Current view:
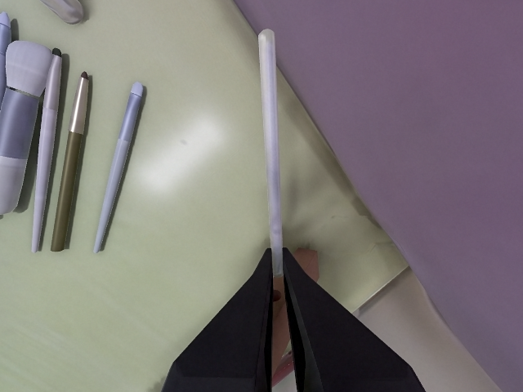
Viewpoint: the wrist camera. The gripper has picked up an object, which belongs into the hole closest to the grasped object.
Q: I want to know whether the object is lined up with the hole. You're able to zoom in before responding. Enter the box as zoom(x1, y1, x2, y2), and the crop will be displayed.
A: zoom(230, 220, 330, 320)
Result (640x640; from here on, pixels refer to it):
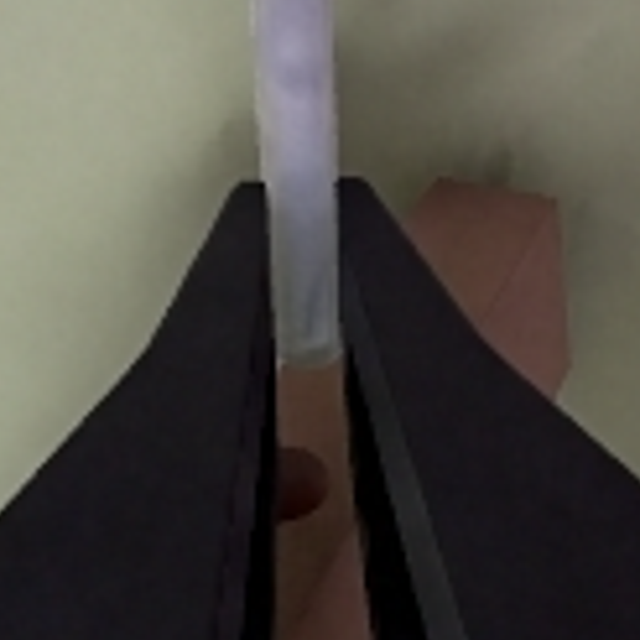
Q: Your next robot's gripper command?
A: Tilt the object's tail end 3° left and 7° farther from the camera, pivoting on its leading end. Move the object 5 mm left. Then slide it straight in.
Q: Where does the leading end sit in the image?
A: (307, 351)
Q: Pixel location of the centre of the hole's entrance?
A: (278, 482)
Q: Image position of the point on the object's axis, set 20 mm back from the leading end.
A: (299, 184)
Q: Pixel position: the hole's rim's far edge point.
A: (275, 445)
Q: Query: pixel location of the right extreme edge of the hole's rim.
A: (330, 476)
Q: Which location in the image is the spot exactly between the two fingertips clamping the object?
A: (302, 226)
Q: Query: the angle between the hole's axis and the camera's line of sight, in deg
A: 50
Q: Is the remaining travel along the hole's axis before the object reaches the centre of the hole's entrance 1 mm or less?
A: No
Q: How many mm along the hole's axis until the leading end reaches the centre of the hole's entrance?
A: 15 mm
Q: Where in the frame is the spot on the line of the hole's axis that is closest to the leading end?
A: (262, 352)
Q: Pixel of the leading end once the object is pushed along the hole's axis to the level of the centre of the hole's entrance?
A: (323, 481)
